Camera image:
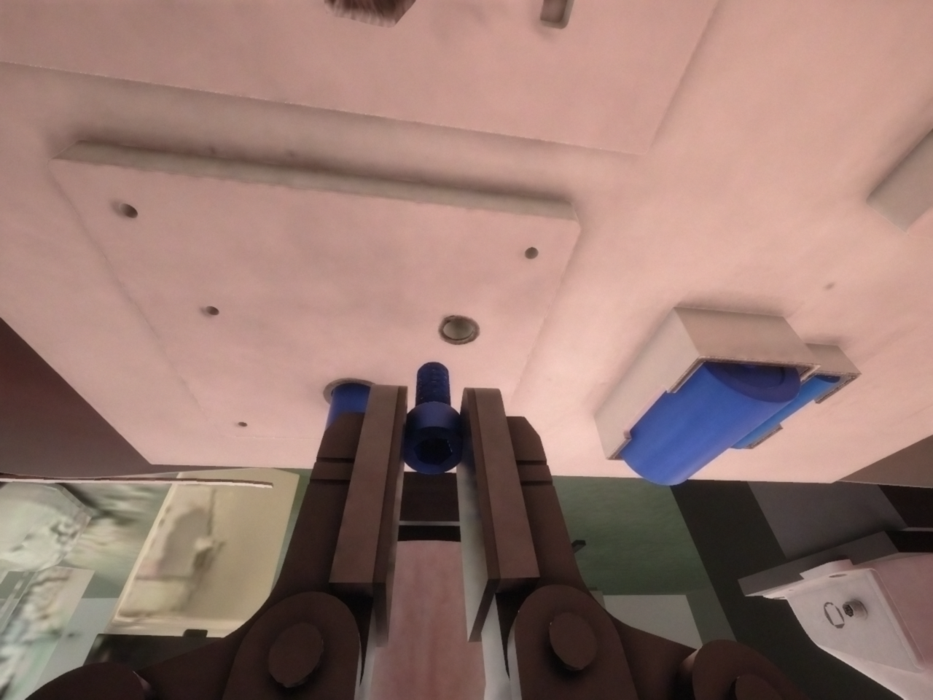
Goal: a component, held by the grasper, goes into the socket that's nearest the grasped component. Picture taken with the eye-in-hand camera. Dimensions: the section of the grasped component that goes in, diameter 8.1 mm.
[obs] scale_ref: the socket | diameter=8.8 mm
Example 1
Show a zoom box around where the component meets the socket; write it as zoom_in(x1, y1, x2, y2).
zoom_in(290, 290, 530, 530)
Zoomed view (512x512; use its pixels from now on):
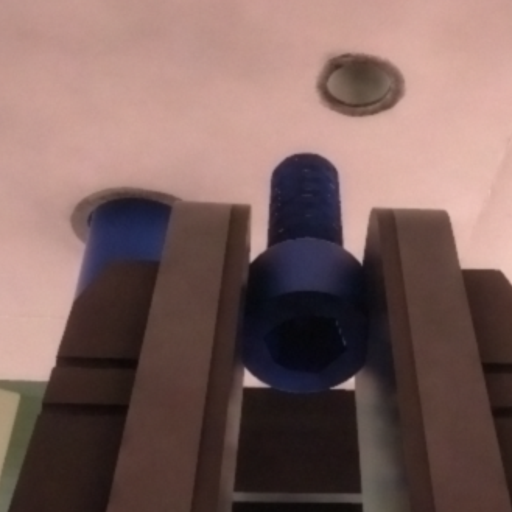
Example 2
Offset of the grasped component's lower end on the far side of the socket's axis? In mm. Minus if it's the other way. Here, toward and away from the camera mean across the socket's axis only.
-3.7
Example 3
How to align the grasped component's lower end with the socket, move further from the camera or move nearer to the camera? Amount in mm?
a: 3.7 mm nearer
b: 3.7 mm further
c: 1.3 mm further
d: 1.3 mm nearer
b
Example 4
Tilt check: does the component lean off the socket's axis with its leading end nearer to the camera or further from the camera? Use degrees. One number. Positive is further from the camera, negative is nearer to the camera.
20
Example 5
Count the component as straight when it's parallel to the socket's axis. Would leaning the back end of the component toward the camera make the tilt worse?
Yes
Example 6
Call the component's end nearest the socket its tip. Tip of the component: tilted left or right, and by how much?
Left by 2°
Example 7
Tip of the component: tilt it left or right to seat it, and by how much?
Right by 2°
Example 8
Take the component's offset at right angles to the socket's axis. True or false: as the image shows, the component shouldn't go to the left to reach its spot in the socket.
True
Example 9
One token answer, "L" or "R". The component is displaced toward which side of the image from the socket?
L
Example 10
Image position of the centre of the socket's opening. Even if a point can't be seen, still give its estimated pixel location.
(359, 86)
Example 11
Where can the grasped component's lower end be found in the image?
(304, 179)
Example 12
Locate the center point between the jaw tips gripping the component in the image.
(307, 328)
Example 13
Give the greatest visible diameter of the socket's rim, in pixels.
63 px
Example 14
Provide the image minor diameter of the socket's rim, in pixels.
44 px
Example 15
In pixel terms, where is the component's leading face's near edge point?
(303, 150)
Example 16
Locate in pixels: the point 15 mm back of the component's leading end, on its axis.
(305, 256)
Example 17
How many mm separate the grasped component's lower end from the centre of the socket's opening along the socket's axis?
19.0 mm
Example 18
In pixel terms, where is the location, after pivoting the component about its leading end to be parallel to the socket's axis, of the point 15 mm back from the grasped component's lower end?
(302, 289)
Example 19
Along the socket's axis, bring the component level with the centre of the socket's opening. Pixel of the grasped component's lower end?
(307, 67)
